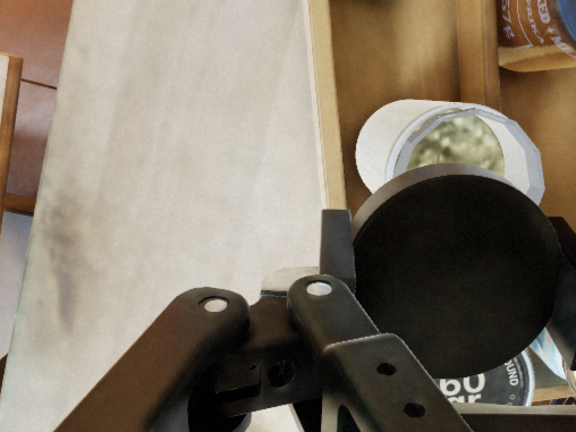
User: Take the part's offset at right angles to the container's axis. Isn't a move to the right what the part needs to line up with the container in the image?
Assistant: Yes
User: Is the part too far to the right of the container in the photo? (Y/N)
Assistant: N
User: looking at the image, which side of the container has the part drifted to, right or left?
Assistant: left
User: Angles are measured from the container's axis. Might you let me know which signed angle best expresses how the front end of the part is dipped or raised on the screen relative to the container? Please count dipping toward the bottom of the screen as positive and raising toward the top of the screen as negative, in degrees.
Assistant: -6°
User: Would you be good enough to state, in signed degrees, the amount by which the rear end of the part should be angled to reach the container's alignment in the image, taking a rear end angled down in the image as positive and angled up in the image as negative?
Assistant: -6°
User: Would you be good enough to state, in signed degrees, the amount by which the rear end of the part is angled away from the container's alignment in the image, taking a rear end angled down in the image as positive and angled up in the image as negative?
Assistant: +6°
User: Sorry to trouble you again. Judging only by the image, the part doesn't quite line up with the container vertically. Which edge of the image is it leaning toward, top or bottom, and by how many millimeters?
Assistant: Bottom, 14.3 mm
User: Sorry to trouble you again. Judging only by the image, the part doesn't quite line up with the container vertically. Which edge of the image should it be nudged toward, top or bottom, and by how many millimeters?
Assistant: Top, 14.3 mm
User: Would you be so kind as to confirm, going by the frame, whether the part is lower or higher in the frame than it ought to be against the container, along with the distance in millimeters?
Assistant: Lower, 14.3 mm
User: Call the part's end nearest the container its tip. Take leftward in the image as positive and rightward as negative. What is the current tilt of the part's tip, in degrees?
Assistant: -2°
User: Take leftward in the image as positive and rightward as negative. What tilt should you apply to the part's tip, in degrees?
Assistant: 2°
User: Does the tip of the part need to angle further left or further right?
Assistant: Further left
